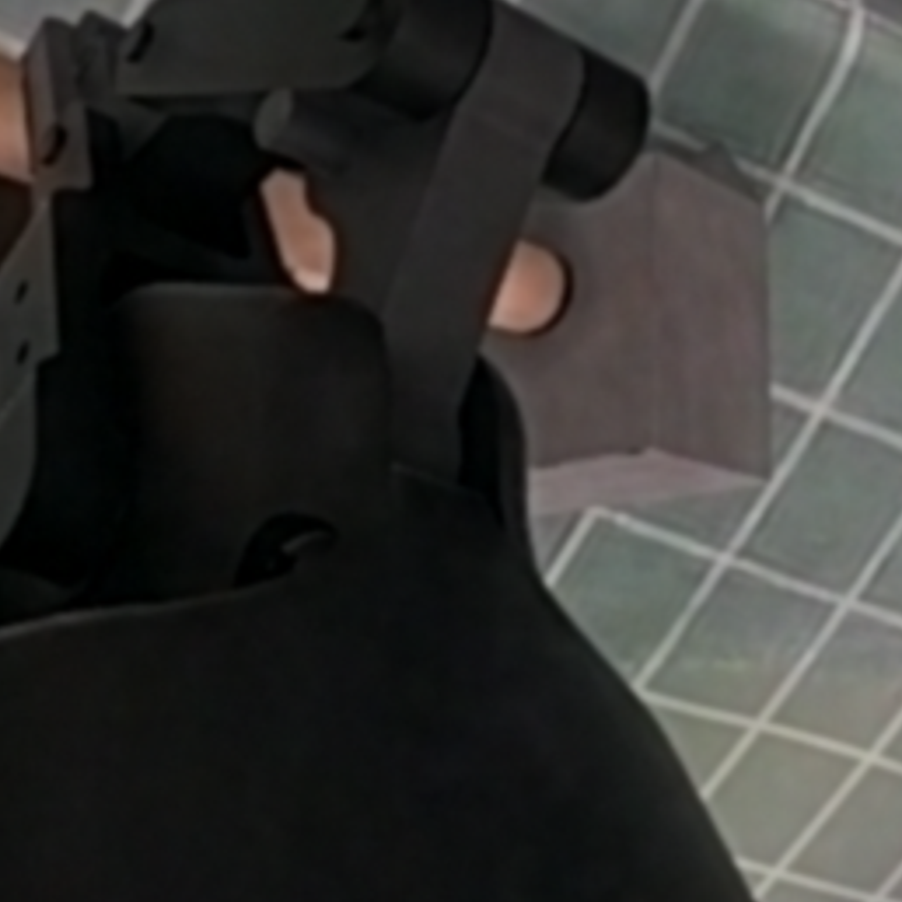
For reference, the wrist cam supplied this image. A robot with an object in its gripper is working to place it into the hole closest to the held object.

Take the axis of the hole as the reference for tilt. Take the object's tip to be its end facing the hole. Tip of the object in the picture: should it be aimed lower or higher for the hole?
lower
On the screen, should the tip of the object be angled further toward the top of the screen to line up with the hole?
No
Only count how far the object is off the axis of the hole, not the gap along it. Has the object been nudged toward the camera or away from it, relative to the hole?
Toward it
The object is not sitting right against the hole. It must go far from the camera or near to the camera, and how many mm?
Far from the camera, by 1.8 mm.
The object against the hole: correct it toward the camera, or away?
away
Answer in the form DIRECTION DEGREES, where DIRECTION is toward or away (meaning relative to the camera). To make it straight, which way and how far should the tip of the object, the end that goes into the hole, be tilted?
toward 1.6
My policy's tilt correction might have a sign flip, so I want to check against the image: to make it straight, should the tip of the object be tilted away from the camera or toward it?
The tip should be tilted toward the camera.
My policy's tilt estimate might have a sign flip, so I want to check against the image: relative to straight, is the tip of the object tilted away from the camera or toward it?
The tip is tilted away from the camera.
